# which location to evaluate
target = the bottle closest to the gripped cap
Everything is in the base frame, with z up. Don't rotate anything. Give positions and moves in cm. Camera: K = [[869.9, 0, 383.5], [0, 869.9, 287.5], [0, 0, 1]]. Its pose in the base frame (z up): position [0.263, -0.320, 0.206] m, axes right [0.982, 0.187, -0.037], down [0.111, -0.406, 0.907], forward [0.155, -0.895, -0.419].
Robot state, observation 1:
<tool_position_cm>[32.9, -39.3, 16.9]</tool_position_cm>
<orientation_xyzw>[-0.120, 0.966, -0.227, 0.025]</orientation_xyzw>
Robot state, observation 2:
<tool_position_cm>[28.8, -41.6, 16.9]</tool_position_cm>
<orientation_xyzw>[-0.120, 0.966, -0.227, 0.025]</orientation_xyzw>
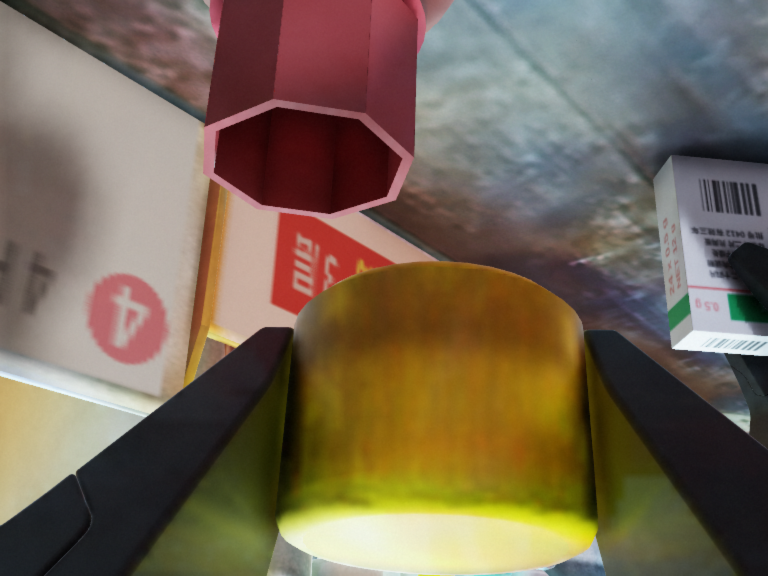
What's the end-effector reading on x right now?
28.8 cm
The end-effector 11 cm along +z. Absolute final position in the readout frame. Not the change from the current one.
[28.8, -41.6, 27.9]
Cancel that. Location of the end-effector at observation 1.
[32.9, -39.3, 16.9]
